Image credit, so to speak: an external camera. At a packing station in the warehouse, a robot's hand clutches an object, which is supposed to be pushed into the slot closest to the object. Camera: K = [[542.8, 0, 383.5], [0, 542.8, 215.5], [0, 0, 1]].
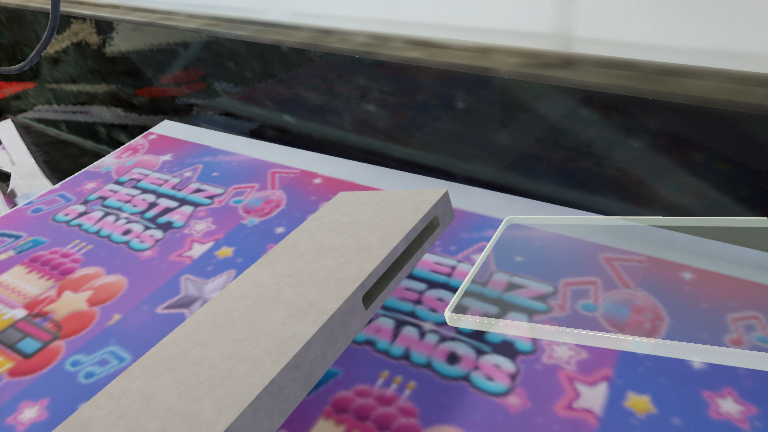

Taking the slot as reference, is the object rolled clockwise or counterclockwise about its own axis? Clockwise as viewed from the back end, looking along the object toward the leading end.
Counterclockwise
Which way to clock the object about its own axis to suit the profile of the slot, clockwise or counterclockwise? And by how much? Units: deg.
2° clockwise
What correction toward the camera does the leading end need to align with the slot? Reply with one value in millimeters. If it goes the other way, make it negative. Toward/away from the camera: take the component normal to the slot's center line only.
-5.1
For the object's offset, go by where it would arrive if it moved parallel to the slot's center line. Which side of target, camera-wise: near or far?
Near.
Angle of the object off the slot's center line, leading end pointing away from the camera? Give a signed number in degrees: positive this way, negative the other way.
-1
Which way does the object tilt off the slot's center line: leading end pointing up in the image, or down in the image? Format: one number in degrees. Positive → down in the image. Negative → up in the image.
0
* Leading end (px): [477, 264]
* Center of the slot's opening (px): [404, 258]
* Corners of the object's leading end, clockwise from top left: [505, 214], [507, 223], [443, 324], [439, 314]
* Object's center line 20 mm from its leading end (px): [575, 270]
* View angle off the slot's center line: 55°
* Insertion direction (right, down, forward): [-0.80, 0.00, 0.60]
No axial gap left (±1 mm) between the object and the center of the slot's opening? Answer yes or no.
No
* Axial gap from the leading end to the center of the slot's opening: 21.9 mm
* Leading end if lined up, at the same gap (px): [488, 263]
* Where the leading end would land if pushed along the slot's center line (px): [391, 258]
